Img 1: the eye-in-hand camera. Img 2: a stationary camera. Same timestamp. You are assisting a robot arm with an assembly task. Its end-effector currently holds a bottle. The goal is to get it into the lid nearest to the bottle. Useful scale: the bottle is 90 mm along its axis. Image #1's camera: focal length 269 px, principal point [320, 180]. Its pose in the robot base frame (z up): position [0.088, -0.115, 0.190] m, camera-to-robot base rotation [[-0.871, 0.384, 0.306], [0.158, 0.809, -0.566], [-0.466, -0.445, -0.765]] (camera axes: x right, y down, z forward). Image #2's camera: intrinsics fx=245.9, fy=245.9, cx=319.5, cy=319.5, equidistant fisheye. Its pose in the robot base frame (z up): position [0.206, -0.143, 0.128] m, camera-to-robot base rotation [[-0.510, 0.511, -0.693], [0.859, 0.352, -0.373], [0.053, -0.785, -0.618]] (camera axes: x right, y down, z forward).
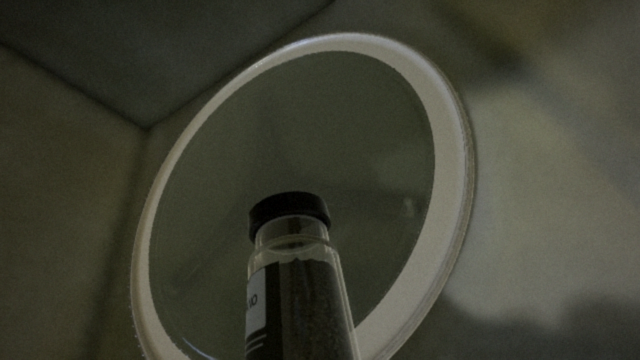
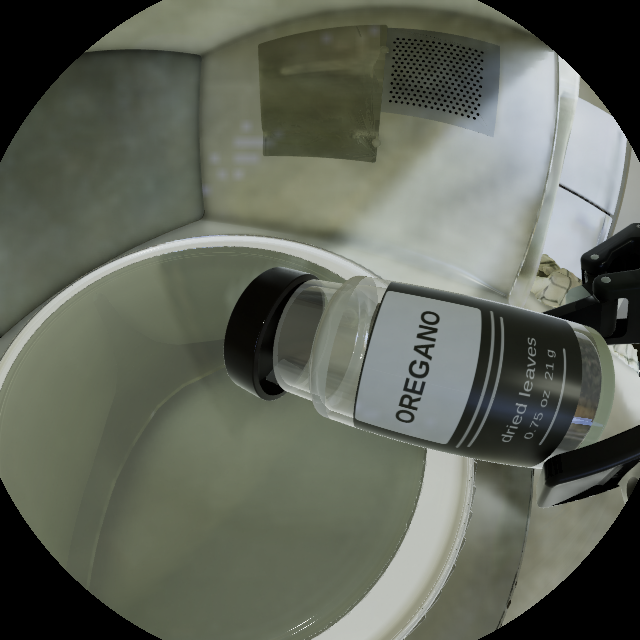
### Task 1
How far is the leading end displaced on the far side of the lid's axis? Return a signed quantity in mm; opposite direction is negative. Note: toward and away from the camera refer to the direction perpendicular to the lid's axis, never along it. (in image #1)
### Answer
-2.4

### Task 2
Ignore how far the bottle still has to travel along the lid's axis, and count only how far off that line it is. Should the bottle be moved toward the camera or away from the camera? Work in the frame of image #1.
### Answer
away from the camera

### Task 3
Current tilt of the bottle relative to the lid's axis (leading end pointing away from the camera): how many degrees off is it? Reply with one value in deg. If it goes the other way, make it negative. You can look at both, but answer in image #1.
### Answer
6.3

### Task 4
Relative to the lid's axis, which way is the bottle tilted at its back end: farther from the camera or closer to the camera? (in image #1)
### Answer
closer
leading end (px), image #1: [292, 236]
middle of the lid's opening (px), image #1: [291, 232]
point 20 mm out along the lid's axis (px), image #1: [296, 267]
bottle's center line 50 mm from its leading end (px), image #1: [301, 343]
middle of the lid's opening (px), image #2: [295, 340]
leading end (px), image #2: [307, 337]
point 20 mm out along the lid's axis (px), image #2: [351, 361]
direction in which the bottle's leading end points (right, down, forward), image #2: [-0.89, -0.20, 0.41]
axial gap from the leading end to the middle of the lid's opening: 3.9 mm
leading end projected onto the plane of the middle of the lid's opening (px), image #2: [297, 333]
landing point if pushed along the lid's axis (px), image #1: [291, 230]

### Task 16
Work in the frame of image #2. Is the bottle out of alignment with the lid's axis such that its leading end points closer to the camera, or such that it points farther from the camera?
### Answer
farther
